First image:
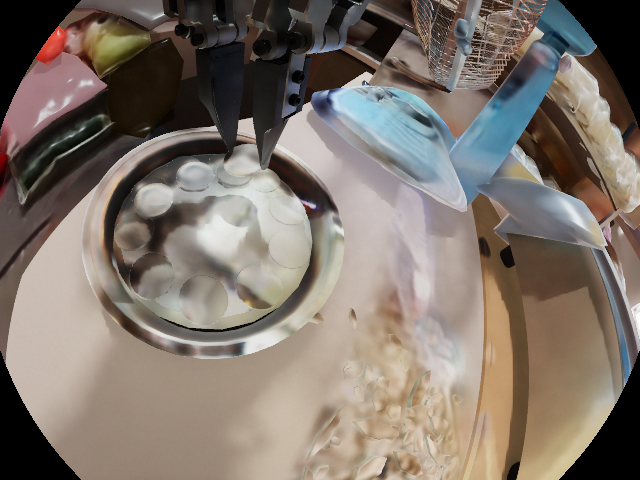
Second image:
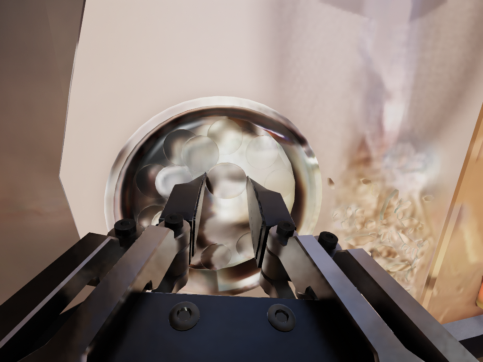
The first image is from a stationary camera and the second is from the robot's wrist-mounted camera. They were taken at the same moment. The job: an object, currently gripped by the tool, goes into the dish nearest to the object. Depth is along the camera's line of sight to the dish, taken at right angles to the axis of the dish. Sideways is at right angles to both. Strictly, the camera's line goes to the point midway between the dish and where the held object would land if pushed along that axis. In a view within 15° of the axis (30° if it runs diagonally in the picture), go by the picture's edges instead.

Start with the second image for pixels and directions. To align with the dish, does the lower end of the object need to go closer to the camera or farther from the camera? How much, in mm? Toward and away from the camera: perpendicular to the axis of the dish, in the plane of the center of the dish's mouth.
Farther, 24.5 mm
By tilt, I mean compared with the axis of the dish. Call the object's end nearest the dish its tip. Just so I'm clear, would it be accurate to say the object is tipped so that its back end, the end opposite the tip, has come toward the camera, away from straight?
No
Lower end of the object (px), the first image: (245, 160)
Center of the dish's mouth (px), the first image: (214, 205)
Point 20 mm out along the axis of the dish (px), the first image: (216, 177)
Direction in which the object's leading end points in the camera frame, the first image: [-0.14, 0.43, 0.89]
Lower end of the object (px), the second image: (226, 180)
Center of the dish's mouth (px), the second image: (224, 210)
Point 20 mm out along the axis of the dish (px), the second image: (230, 224)
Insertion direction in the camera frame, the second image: [-0.23, -0.30, 0.93]
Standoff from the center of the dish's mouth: 13.6 mm
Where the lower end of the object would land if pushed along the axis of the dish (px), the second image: (222, 174)
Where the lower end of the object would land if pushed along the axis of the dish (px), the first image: (241, 178)
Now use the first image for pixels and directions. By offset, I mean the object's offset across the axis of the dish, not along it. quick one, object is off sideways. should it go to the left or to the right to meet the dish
to the left
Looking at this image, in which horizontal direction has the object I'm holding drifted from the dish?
To the right.
